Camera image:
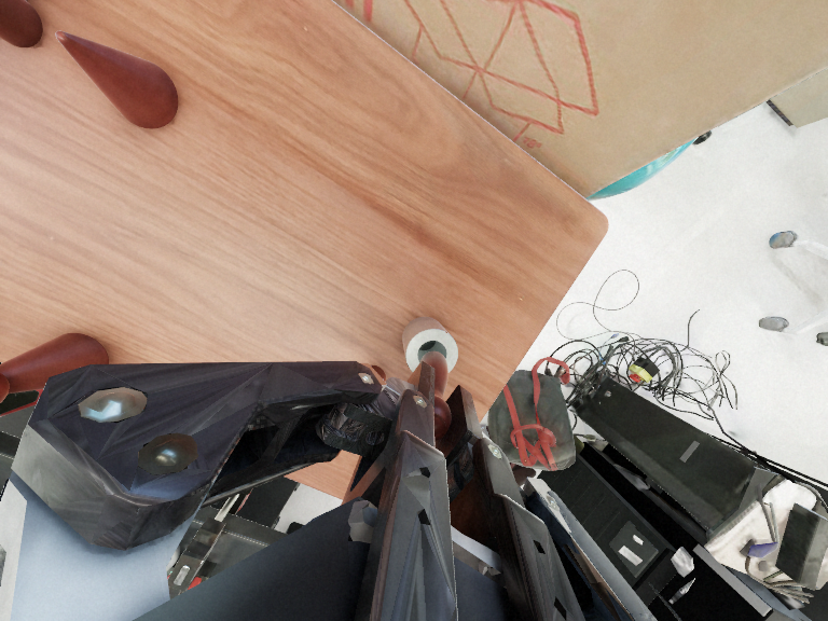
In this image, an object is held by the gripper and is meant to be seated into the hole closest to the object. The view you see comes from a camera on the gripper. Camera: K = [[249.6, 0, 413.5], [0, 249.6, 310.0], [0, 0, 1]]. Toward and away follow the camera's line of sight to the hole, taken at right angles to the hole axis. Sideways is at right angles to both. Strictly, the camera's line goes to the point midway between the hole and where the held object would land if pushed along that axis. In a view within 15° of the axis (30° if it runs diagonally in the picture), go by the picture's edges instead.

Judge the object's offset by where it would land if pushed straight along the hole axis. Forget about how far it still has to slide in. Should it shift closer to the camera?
Yes
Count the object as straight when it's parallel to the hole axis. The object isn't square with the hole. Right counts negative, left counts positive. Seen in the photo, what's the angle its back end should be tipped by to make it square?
-10°
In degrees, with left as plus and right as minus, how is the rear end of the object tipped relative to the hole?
+10°
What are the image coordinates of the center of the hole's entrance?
(432, 354)
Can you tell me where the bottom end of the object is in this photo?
(433, 363)
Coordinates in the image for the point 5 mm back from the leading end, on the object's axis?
(433, 366)
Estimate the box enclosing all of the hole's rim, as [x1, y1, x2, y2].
[417, 340, 446, 368]
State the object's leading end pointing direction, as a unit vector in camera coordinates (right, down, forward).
[0.10, -0.15, 0.98]
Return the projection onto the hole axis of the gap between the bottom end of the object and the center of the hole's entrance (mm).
2.7
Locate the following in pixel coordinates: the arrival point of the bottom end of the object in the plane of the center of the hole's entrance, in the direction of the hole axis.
(432, 361)
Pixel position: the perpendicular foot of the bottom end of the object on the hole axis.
(433, 356)
